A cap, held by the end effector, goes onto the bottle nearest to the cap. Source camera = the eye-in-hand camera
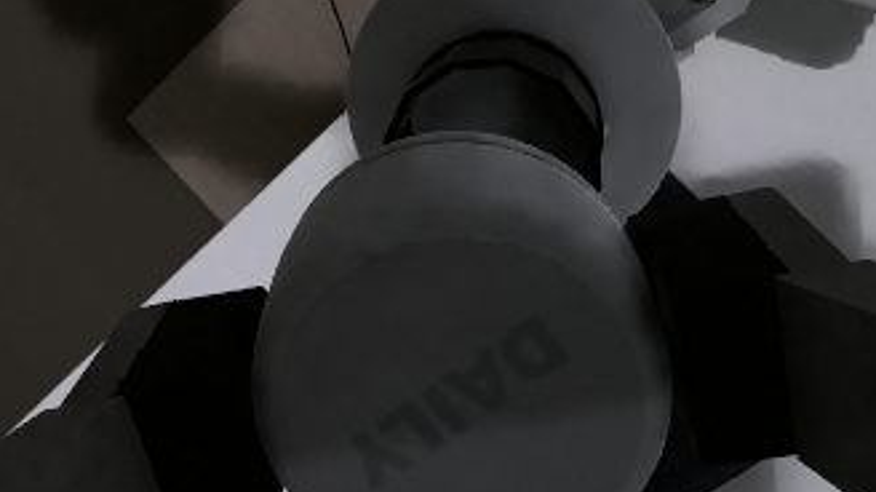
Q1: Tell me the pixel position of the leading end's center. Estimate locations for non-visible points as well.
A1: [458, 301]
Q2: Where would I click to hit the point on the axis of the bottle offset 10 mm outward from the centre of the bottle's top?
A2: [482, 189]
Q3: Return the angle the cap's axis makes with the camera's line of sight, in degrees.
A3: 29
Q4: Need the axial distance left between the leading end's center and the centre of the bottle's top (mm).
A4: 33.8
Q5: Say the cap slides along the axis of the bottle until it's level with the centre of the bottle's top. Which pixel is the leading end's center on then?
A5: [490, 183]
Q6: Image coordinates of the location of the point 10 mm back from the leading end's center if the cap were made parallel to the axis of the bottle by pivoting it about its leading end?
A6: [443, 355]
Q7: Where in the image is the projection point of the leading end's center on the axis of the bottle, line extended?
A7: [457, 274]
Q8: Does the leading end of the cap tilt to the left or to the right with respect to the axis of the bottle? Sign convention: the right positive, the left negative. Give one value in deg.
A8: -8
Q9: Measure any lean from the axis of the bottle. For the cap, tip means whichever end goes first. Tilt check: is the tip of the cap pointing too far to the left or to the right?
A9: left
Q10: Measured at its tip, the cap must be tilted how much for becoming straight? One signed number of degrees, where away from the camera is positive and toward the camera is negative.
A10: -5°
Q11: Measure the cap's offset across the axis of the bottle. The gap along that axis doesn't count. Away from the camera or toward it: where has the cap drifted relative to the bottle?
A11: Away from it
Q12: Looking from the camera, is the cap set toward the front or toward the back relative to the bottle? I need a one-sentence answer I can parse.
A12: It is set toward the back.
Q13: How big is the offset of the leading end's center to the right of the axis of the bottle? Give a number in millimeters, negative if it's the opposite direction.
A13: 0.9
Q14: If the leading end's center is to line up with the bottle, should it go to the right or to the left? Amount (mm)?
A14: 0.9 mm left
